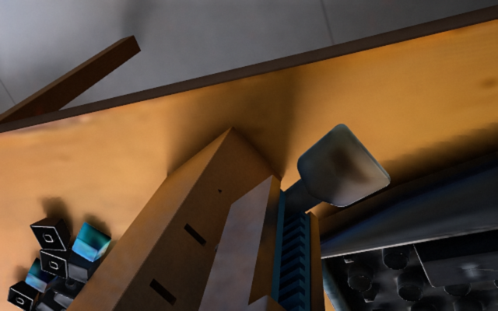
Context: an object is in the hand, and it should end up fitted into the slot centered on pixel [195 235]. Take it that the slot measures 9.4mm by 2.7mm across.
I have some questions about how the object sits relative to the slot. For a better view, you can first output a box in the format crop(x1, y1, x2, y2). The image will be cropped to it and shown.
crop(140, 201, 250, 311)
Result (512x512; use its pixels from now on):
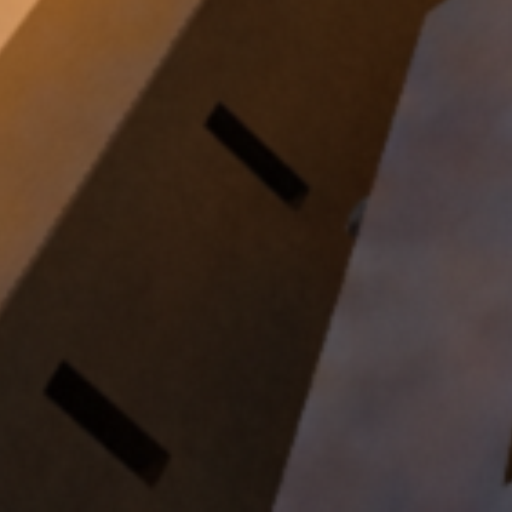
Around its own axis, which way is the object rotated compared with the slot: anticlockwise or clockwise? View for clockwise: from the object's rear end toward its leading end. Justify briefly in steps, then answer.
Across its leading end, its midline runs from [343, 221] to [398, 266]
Matched to the slot, that would run from [343, 218] to [398, 268]
So it's rolled about 5° anticlockwise
So: anticlockwise
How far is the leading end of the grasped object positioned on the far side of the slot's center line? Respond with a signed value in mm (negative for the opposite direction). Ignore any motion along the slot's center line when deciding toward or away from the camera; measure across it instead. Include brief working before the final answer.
Leading end at [371, 243], slot at [258, 157]
Gap along the axis ≈ 4.0 mm
Pushed straight in, it lands at [334, 264]
Its miss has a component of 14.1 px further from the camera
Scale that way ≈ 10.01 px/mm
Offset = 14.1 / 10.01 = 1.4 mm
So: +1.4
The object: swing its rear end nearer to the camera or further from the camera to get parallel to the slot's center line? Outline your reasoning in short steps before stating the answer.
If it were straight, the object would be seen about 47° from end-on
It's seen about 52° from end-on
Its rear end leans 52 - 47 = 5° further from the camera, so its leading end points nearer to the camera
So: nearer
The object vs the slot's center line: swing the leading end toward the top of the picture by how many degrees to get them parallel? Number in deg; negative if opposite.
+3
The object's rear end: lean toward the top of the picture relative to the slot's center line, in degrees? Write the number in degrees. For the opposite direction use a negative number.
+3
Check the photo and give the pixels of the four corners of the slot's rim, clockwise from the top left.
[218, 100], [311, 188], [297, 214], [203, 125]
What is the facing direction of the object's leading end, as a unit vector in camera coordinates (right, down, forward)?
[-0.69, 0.55, 0.47]
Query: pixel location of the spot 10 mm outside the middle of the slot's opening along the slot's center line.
[349, 100]
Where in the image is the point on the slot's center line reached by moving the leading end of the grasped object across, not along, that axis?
[293, 135]
